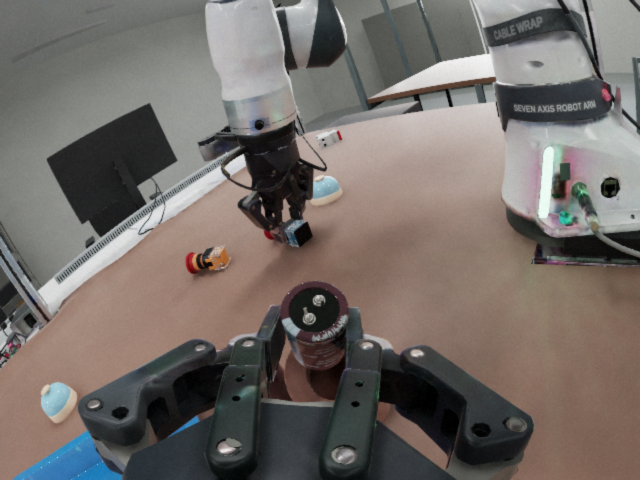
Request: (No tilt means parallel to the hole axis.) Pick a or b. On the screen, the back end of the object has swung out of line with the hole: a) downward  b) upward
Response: b
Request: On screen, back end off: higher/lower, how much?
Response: Higher, 9.5°
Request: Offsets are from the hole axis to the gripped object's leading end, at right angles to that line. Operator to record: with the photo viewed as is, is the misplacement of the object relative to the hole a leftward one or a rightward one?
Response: Leftward
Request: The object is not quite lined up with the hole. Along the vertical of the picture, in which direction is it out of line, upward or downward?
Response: Upward
